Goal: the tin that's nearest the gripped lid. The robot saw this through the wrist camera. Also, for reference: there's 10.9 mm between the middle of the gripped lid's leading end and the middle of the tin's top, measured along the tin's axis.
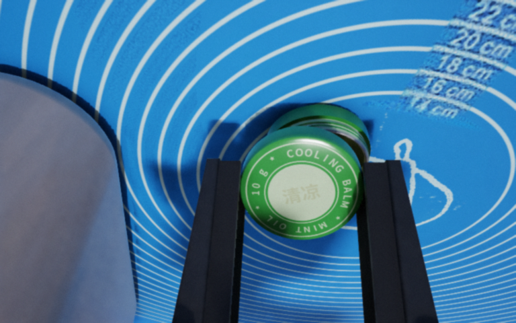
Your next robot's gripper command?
Swing the gripped lid's rear end 20 deg away from the camera, pivoting on its leading end. Move the gripped lid 7.0 mm right and 3.9 mm away from the camera. Then push it straight on.
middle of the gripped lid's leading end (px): [300, 180]
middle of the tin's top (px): [317, 165]
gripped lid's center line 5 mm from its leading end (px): [300, 187]
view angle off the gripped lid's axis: 31 deg
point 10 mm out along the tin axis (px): [318, 184]
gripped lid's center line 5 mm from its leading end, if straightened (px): [300, 191]
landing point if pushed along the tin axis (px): [300, 160]
